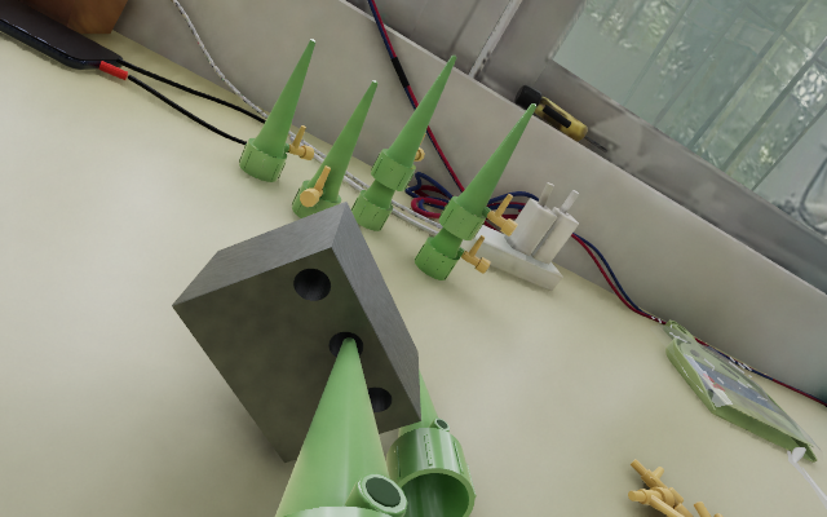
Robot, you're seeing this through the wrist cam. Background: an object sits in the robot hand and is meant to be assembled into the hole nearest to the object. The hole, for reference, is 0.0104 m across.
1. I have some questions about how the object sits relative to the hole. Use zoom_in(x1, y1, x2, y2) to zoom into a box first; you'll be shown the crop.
zoom_in(290, 270, 450, 430)
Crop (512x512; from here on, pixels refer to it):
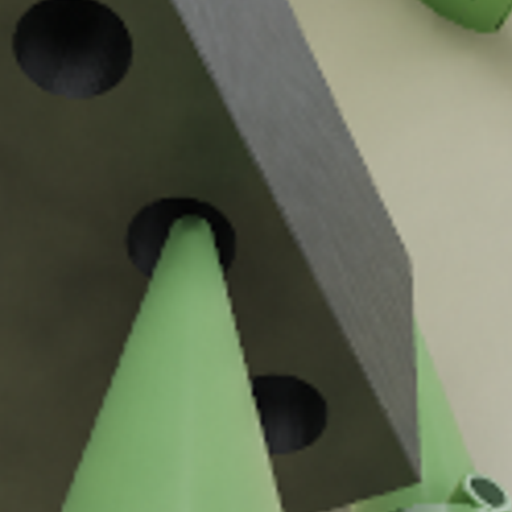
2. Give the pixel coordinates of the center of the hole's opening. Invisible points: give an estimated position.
(181, 243)
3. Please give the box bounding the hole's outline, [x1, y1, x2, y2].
[125, 196, 236, 287]
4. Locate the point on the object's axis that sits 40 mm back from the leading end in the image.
(174, 465)
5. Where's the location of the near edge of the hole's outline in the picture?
(189, 197)
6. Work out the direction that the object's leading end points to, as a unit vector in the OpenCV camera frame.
[-0.10, -0.22, 0.97]
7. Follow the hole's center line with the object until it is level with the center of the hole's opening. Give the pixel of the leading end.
(193, 216)
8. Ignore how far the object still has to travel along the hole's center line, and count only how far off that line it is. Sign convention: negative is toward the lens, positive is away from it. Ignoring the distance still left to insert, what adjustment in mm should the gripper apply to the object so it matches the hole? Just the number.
3.2
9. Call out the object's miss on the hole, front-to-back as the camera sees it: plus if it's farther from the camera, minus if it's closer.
-3.2 mm
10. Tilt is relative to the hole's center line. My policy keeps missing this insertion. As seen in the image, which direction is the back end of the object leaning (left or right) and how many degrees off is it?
Right, 2 degrees
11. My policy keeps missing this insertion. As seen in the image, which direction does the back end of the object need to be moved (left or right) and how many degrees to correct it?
Left, 2 degrees
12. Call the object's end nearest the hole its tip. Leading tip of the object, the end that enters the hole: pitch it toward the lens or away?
Toward the lens
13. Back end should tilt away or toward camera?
away
